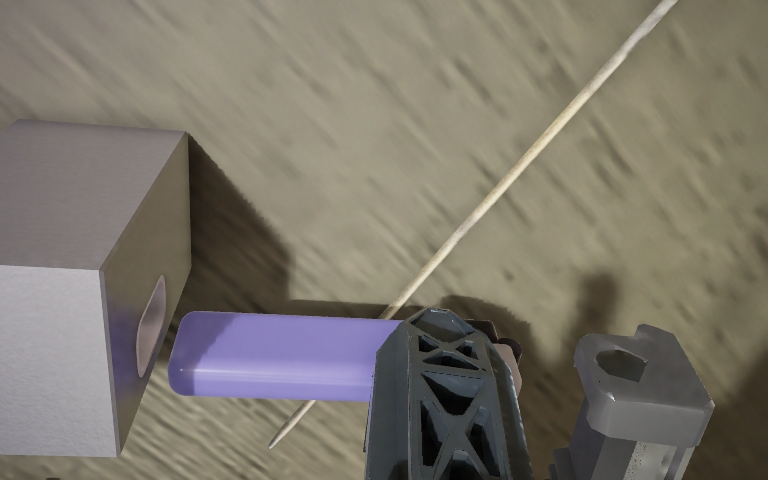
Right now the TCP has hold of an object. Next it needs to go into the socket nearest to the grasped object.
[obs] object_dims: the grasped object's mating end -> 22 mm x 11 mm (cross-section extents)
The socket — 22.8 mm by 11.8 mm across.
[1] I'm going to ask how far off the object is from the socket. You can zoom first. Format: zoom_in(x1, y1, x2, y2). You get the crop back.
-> zoom_in(60, 100, 440, 480)
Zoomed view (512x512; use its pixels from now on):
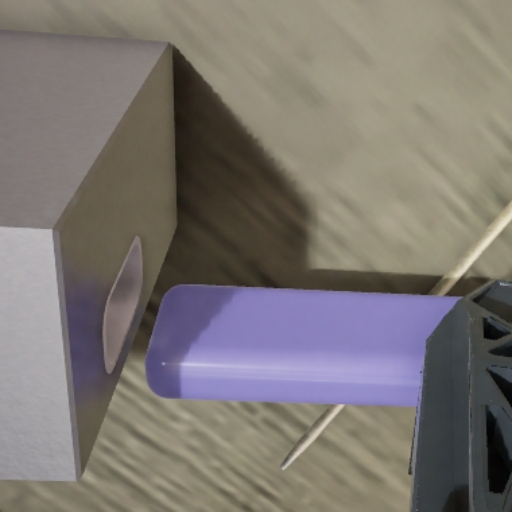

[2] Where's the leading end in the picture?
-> (153, 338)

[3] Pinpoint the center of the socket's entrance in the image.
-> (124, 301)

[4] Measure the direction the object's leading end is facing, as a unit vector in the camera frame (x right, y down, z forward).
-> [-0.99, -0.06, -0.11]

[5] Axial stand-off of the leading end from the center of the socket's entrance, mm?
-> 2.7 mm

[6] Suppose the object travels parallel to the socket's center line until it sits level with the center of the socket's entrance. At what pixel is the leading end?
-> (137, 337)

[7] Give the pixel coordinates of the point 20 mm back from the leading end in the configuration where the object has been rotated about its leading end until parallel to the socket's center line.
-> (270, 343)

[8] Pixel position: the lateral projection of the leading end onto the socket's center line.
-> (141, 302)

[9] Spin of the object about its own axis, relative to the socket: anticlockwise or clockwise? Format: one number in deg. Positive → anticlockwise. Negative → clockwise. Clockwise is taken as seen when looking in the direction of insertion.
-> 7

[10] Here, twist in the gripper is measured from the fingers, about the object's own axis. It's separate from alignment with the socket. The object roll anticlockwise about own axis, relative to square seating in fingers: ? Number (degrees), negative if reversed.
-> 6

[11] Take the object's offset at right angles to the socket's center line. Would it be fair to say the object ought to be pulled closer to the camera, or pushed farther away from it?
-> pulled

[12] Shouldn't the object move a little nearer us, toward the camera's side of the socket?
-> Yes
